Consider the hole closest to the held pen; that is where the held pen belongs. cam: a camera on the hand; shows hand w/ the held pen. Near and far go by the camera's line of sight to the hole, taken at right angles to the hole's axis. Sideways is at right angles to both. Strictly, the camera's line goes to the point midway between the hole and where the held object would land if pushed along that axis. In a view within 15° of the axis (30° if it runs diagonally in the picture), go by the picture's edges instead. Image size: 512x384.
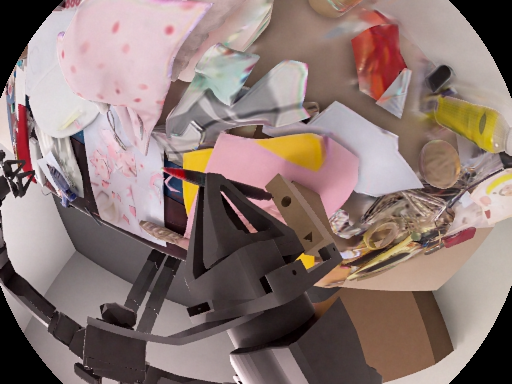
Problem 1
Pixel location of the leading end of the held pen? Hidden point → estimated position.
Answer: (273,197)
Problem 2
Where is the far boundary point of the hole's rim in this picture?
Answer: (282,199)
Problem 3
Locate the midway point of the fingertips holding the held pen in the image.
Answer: (210,179)
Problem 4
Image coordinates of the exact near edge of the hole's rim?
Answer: (290,203)
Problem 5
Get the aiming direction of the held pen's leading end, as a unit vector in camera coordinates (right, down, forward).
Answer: [0.76, 0.20, 0.62]
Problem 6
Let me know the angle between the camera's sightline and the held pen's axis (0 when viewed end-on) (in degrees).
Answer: 46°
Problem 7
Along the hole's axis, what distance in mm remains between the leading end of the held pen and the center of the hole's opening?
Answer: 22 mm
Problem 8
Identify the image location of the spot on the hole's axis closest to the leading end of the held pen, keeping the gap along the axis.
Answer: (274,195)
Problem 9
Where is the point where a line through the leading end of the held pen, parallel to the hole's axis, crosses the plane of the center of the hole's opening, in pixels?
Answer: (285,204)
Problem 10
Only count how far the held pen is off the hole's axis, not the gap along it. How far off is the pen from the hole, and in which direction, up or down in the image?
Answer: 3 mm down
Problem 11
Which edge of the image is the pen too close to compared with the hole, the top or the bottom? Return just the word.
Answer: bottom
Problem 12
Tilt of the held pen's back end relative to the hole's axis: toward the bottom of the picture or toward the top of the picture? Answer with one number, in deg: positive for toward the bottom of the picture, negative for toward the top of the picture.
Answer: +10
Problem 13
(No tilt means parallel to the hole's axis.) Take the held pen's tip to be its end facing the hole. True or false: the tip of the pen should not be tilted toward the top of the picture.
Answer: True
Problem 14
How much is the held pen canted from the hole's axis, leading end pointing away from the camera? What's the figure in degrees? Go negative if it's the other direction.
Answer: -3
